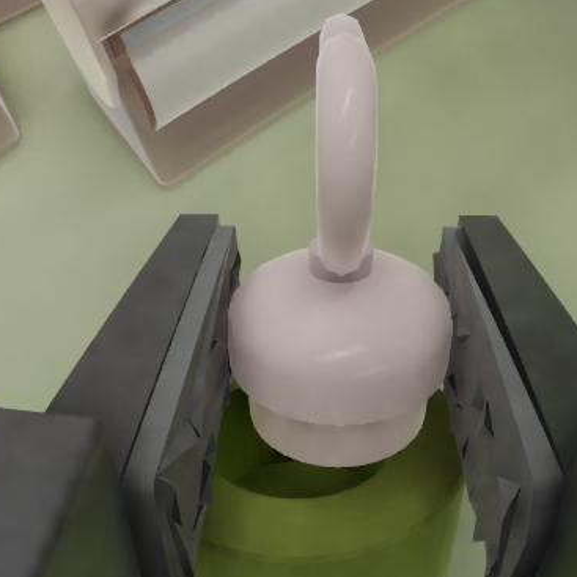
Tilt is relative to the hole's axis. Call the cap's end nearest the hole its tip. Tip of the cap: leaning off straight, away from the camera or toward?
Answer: Away
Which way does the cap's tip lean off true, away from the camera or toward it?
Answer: Away
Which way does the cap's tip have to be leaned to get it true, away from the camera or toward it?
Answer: Toward
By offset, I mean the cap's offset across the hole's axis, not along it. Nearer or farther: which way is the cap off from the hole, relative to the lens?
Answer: Nearer
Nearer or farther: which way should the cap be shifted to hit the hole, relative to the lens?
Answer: Farther
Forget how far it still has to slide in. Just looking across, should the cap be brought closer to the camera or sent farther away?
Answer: farther away
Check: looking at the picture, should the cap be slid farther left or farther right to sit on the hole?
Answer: Farther left
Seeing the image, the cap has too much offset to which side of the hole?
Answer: The right
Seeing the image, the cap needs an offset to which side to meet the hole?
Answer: The left
